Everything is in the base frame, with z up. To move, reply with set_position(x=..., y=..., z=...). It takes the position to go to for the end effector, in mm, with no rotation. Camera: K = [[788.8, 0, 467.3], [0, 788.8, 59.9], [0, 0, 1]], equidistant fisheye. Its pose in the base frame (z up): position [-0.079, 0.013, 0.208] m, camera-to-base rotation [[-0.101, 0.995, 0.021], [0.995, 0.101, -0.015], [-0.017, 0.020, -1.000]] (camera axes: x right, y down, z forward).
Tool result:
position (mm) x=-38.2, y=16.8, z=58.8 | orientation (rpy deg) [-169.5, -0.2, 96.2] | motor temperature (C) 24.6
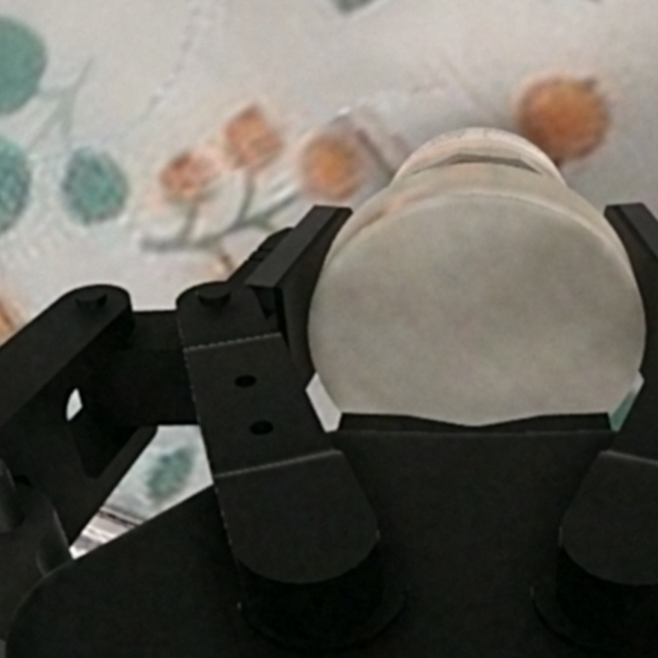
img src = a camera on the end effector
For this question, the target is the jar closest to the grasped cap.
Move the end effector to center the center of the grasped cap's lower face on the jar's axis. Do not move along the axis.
set_position(x=-38.0, y=16.7, z=58.8)
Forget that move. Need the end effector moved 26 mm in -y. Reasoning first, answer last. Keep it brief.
Now at x=-38.2, y=16.8, z=58.8
Move by x=0.0, y=-26.0, z=0.0
x: -38.2 + 0.0 = -38.2
y: 16.8 - 26.0 = -9.2
z: 58.8 + 0.0 = 58.8
So: set_position(x=-38.2, y=-9.2, z=58.8)
